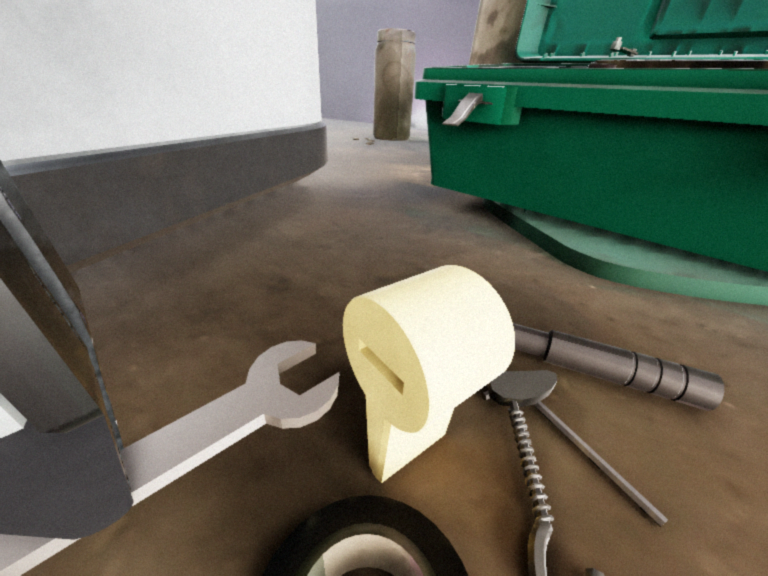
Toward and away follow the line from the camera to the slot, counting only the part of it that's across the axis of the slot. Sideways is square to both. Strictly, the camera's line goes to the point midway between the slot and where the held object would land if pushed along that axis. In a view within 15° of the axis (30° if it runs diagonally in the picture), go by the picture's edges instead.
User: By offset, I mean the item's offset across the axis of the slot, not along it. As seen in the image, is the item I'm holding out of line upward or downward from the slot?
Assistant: upward
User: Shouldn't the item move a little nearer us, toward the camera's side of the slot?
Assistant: No
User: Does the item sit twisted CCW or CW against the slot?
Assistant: It sits twisted 11° CW.
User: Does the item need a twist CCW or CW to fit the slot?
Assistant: It needs an 11° twist CCW.
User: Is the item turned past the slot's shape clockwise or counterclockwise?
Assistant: clockwise
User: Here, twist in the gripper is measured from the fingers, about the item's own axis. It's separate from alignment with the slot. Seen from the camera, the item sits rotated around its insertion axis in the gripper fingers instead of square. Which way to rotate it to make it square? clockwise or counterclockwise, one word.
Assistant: counterclockwise
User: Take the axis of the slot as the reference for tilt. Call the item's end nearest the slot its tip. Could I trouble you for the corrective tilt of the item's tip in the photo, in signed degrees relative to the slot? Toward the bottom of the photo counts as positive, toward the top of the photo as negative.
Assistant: +5°
